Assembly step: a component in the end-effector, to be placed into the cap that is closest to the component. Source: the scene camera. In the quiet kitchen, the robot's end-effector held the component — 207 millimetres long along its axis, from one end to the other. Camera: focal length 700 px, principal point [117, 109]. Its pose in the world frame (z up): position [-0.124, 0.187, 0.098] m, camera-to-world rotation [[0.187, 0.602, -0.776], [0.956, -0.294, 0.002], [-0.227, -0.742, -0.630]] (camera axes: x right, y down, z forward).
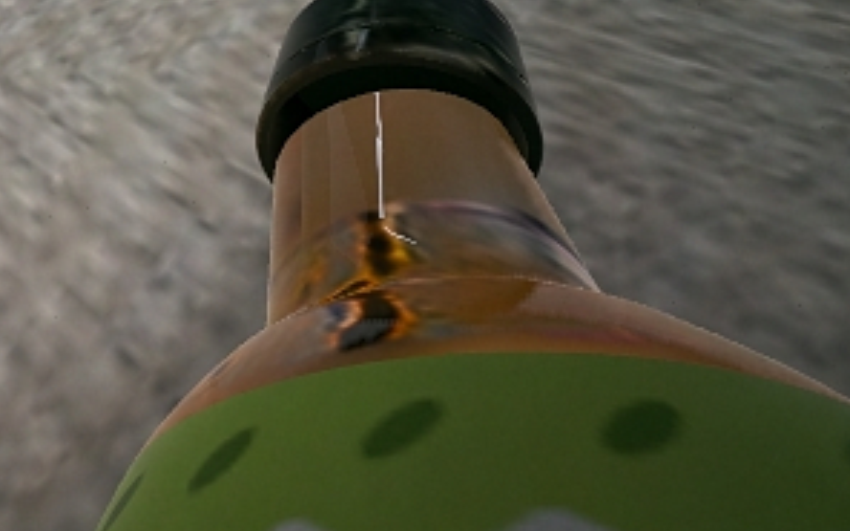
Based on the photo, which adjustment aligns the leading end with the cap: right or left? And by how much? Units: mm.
0 mm
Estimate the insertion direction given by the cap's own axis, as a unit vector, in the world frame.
[-0.88, 0.48, 0.00]
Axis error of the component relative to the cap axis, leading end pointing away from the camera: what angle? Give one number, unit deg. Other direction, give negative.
+1.8
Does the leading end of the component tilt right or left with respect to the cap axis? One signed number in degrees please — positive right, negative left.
-10.1
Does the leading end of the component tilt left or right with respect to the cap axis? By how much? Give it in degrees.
10.1° left
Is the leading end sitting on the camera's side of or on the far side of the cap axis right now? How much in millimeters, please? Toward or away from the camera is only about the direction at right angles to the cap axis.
0 mm
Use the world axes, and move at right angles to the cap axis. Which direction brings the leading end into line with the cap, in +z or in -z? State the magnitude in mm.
0 mm
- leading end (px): [390, 177]
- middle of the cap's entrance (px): [389, 158]
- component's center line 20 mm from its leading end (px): [425, 331]
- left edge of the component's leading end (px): [273, 184]
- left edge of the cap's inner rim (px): [266, 151]
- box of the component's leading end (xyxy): [274, 88, 516, 250]
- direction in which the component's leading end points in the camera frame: [0.13, -0.64, 0.75]
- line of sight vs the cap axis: 45.9°
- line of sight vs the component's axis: 46.5°
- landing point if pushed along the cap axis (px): [390, 156]
